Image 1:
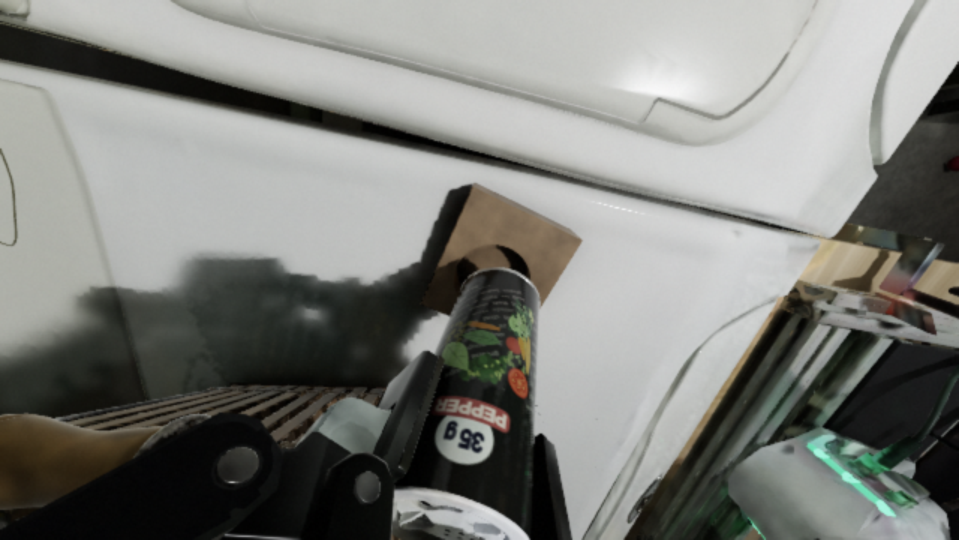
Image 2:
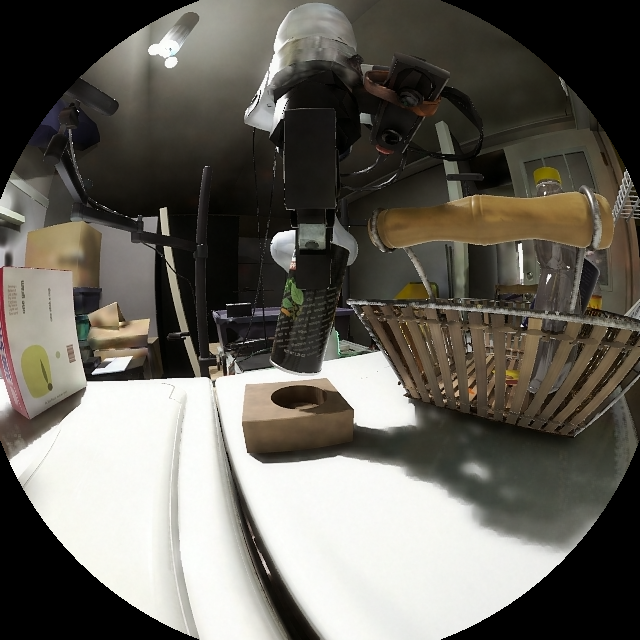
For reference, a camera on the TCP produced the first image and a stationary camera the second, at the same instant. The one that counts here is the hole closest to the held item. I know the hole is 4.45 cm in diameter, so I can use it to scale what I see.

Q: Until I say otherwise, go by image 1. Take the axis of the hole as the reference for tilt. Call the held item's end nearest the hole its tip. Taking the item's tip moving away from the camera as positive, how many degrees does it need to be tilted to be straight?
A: 10°

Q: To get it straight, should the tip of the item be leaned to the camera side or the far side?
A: Lean it 10° to the far side.

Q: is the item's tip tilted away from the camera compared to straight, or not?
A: no

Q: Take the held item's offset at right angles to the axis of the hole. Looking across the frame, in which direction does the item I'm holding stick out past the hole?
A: To the right.

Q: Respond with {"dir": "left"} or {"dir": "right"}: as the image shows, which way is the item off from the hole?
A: {"dir": "right"}

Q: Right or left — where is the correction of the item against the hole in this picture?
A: Left

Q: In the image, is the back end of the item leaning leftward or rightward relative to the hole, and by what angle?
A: Leftward, 10°

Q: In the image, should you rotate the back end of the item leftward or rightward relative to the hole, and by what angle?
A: Rightward, 10°

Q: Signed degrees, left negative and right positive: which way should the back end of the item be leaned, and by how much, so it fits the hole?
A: +10°
